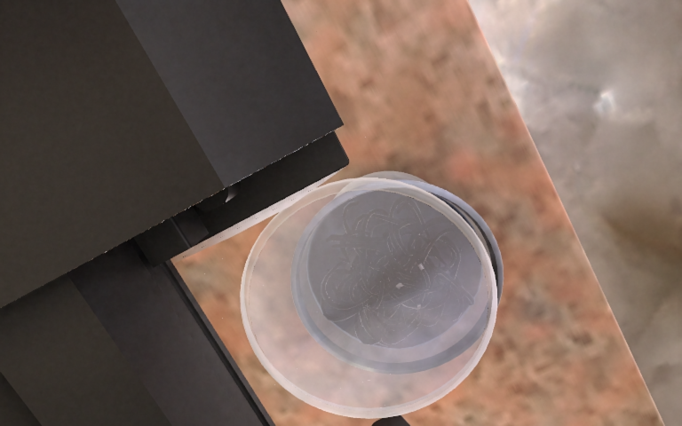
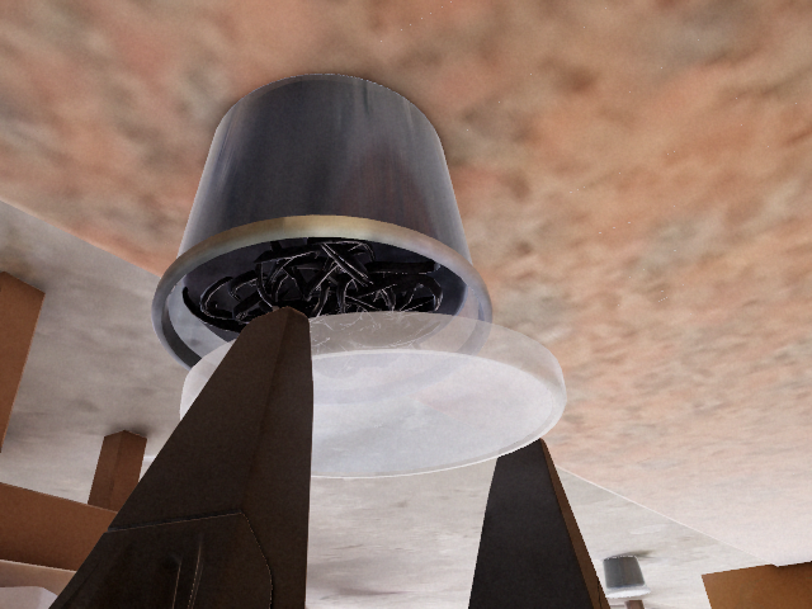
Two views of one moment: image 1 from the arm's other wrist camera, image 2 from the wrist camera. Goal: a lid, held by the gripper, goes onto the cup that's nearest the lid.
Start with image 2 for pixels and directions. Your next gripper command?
Swing the lid's back end 3° closer to the camera, pivoting on its leading end. Move the lid 11.0 mm left. Then push it straight on.
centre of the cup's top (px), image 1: [395, 285]
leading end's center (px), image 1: [366, 300]
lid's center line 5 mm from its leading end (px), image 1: [366, 306]
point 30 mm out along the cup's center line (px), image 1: [402, 329]
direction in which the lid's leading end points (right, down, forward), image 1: [0.05, -0.22, 0.97]
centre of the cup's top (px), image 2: [328, 338]
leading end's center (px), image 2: [376, 402]
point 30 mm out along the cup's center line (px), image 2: [326, 461]
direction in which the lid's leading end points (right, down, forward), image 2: [-0.06, -0.86, 0.50]
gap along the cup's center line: 16.8 mm
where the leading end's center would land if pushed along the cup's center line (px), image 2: [374, 337]
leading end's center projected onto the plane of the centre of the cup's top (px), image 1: [366, 278]
